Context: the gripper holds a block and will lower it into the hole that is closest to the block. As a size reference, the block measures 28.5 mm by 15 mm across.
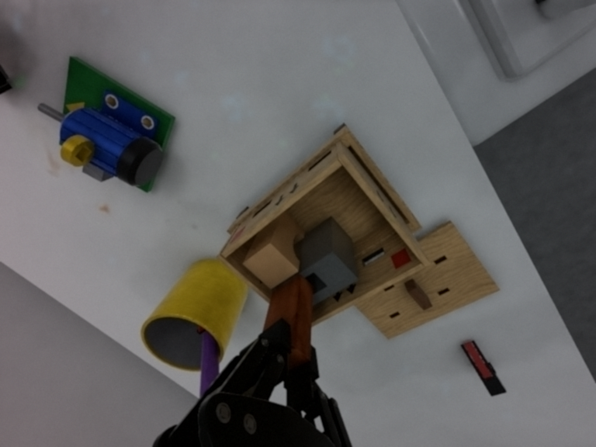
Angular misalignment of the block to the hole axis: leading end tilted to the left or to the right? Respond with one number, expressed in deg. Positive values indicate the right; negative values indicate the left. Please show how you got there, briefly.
Leading end at [292, 289]
20 mm back along its center line: [289, 309]
If it were straight, that would be at [288, 309]
The difference has a component of 0.7 px to the right
At about 1.49 px/mm, that's 0.7 / 1.49 = 0.5 mm
Its tail end leans asin(0.5 / 20) = 1° that way, so its leading end points to the left
Final answer: -1
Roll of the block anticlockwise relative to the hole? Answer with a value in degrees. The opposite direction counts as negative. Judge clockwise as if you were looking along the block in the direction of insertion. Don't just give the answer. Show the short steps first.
Across its leading end, its midline runs from [285, 282] to [298, 295]
Matched to the hole, that would run from [285, 282] to [299, 295]
So it's rolled about 1° clockwise
Final answer: -1
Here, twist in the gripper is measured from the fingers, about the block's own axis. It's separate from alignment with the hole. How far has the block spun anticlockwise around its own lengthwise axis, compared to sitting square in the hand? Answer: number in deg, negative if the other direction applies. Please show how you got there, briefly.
Across its leading end, its midline runs from [285, 282] to [298, 295]
Square in the fingers, that would run from [285, 282] to [299, 295]
So it's rolled about 1° clockwise
Final answer: -1
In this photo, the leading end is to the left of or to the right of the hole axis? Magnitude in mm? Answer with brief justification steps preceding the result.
Leading end at [292, 289], hole at [305, 288]
Gap along the axis ≈ 1.1 mm
Pushed straight in, it lands at [292, 288]
Its miss has a component of 12.8 px to the left
Scale that way ≈ 1.35 px/mm
Offset = 12.8 / 1.35 = 9.5 mm
Final answer: left, 9.5 mm
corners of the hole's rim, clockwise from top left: [283, 291], [313, 272], [327, 286], [297, 303]
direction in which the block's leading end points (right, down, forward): [0.08, -0.45, 0.89]
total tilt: 2°
